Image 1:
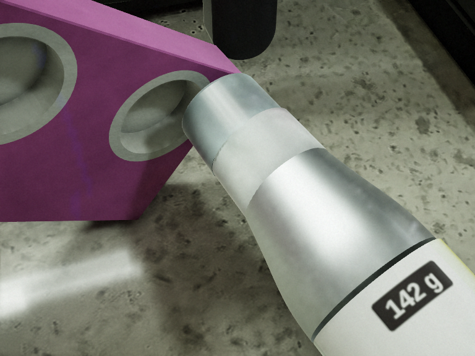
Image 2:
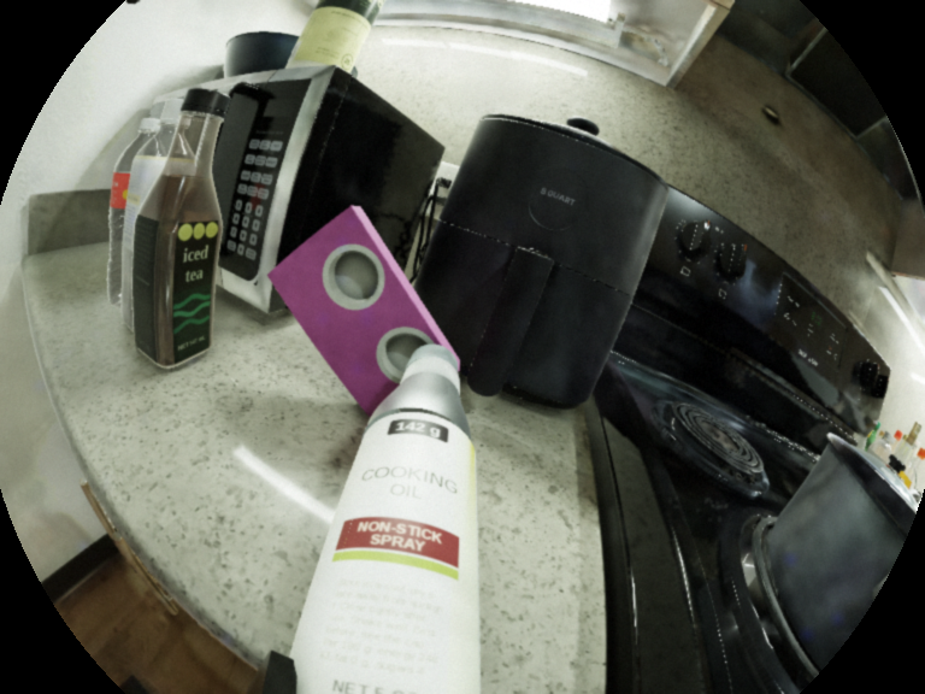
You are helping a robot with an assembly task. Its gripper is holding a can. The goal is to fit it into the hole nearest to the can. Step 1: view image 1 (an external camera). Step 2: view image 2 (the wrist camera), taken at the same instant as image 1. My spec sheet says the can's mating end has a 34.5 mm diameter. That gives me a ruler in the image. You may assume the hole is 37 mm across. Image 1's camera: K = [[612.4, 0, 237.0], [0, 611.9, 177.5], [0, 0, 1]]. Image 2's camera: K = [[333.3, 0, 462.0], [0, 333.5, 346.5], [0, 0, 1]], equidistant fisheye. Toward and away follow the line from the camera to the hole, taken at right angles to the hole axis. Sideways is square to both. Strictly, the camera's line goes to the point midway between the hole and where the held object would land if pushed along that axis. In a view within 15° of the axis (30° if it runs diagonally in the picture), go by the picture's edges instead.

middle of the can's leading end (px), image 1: (217, 104)
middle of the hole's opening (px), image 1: (162, 118)
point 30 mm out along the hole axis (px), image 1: (206, 172)
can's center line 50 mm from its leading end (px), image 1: (298, 200)
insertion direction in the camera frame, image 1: [-0.57, -0.69, 0.44]
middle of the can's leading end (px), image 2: (433, 365)
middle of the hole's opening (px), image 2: (407, 357)
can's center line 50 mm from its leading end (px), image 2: (425, 407)
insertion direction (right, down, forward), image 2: [0.01, -0.36, 0.93]
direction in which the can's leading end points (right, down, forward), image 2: [0.01, -0.42, 0.91]
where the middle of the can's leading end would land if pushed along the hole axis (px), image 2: (434, 360)
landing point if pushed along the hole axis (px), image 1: (205, 91)
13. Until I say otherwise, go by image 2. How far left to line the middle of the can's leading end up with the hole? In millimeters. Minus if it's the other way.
19
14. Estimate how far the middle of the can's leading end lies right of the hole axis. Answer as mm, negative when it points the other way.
19
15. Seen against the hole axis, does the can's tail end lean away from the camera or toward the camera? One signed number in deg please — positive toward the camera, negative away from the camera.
-3
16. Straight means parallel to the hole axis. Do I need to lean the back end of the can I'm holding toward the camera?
Yes.
